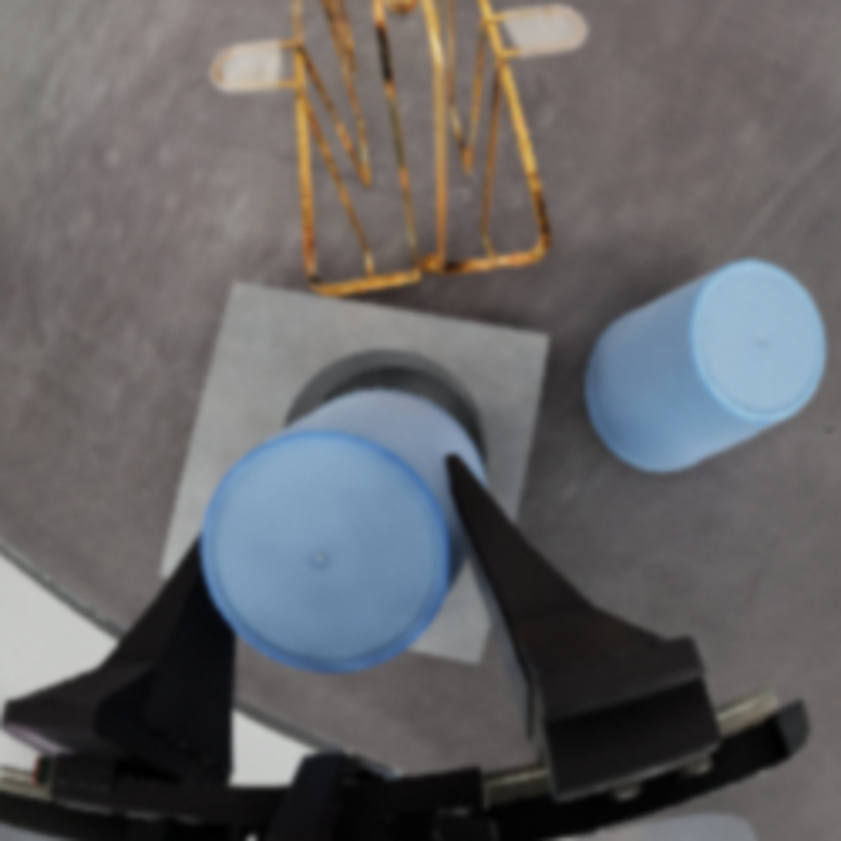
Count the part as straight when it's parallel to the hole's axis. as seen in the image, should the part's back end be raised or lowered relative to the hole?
it should be raised.
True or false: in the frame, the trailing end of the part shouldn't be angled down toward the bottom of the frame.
True
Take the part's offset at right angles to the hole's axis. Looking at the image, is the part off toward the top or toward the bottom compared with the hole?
It's off toward the bottom of the image.
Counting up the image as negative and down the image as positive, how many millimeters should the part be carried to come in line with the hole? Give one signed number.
-18 mm
